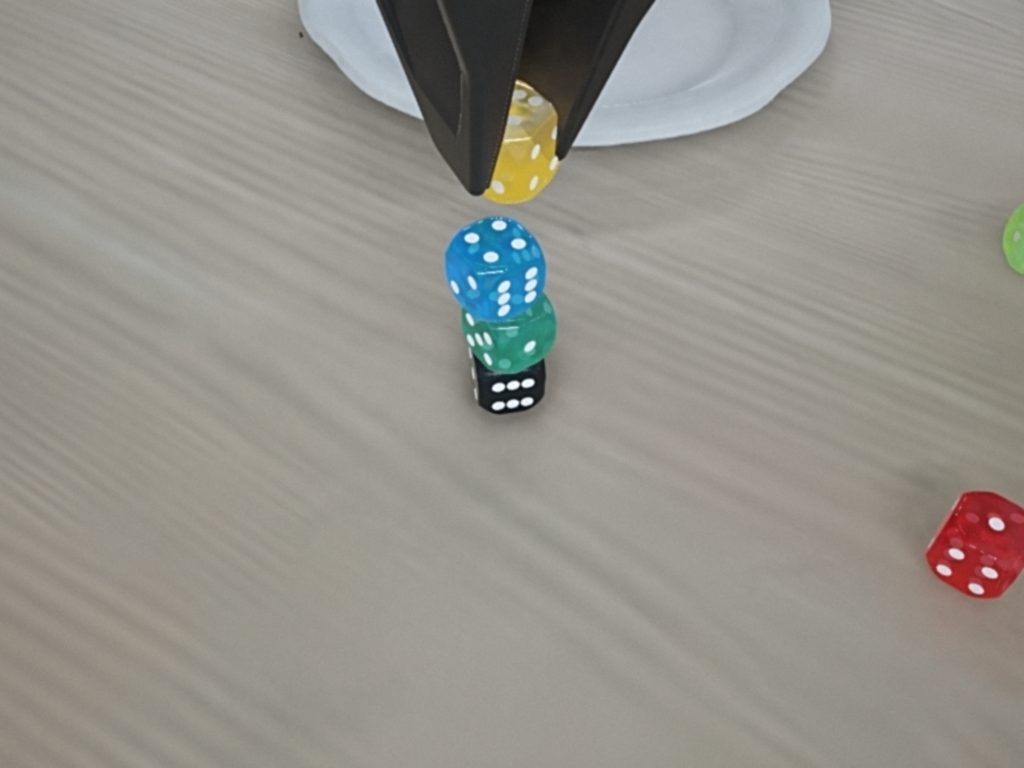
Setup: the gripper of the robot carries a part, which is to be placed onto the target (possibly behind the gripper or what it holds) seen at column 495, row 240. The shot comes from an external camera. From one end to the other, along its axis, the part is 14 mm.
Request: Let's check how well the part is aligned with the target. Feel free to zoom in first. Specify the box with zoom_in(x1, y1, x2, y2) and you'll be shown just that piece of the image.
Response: zoom_in(360, 60, 640, 340)
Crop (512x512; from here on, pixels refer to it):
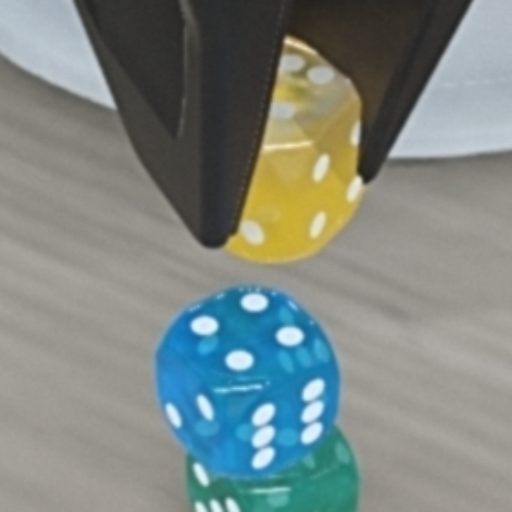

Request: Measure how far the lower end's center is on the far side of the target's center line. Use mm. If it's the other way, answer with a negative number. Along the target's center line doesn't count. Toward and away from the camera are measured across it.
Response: -1.9

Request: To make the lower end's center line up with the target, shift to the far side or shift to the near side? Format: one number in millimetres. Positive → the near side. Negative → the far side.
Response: -1.9
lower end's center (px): (267, 214)
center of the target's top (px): (247, 330)
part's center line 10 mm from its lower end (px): (270, 120)
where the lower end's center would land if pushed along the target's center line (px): (265, 344)
